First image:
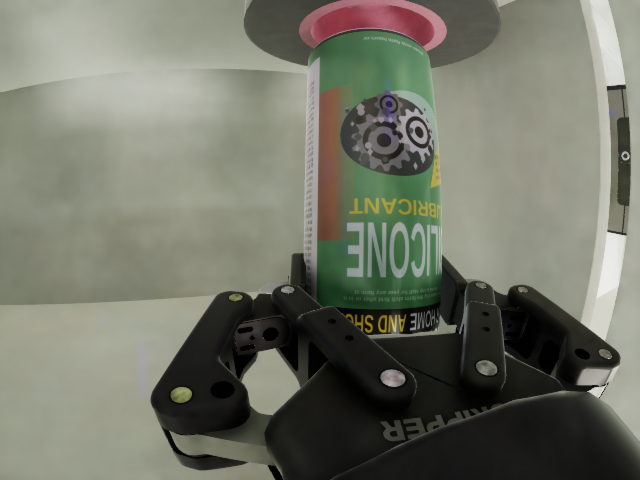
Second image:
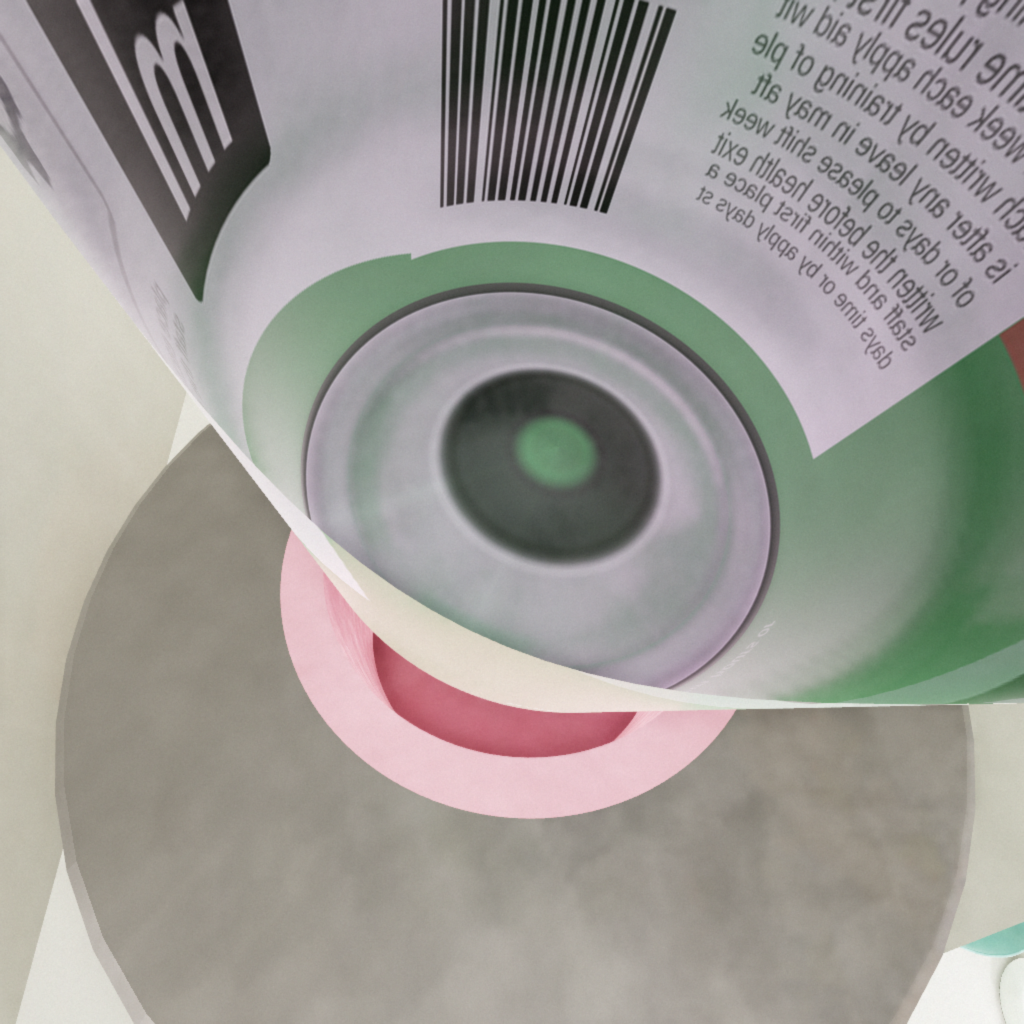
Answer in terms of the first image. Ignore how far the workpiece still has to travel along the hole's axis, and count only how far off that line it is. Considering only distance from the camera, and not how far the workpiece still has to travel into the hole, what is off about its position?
It is too close to the camera

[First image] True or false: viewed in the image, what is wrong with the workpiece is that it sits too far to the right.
False

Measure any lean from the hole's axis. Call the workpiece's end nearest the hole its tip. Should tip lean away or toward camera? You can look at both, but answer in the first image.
toward

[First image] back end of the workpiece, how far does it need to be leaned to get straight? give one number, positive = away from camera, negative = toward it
+12°
